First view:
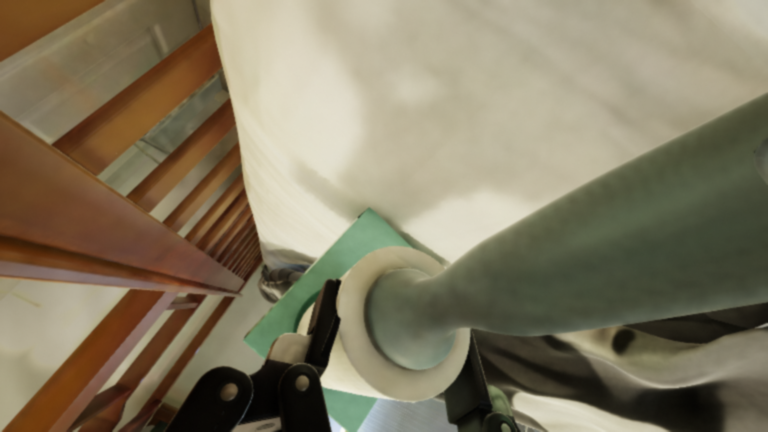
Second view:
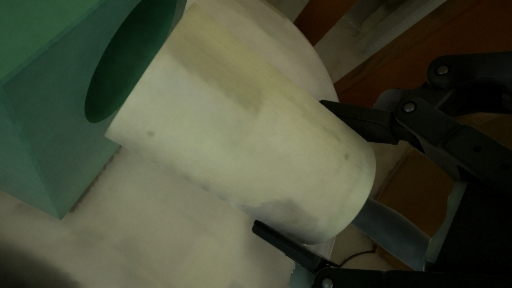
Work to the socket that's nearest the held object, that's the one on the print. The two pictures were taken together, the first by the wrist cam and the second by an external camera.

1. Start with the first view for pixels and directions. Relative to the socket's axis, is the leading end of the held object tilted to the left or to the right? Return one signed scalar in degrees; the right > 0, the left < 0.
-3

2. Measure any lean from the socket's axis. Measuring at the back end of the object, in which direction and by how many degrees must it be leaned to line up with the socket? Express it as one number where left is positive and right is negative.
+3°

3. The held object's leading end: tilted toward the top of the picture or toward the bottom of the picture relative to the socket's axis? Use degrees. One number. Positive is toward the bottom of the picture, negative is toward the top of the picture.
11

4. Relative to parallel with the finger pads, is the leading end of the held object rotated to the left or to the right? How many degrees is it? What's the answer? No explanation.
1 degree left

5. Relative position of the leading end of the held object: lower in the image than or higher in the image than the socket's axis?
lower
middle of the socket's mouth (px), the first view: (338, 329)
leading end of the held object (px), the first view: (341, 337)
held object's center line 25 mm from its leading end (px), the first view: (352, 334)
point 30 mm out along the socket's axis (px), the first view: (348, 333)
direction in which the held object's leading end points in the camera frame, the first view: [-0.41, 0.44, 0.80]
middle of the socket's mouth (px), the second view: (135, 57)
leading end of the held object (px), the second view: (148, 68)
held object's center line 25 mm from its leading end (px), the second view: (202, 104)
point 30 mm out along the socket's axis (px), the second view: (199, 97)
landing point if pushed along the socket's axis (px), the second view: (130, 57)
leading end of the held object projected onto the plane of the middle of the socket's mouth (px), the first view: (338, 336)

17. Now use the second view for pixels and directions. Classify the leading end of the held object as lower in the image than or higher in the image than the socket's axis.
lower

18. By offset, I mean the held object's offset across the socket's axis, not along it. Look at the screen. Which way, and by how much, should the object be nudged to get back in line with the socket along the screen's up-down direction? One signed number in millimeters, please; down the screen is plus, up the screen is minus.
-1 mm

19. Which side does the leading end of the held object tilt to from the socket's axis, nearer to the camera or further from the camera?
nearer
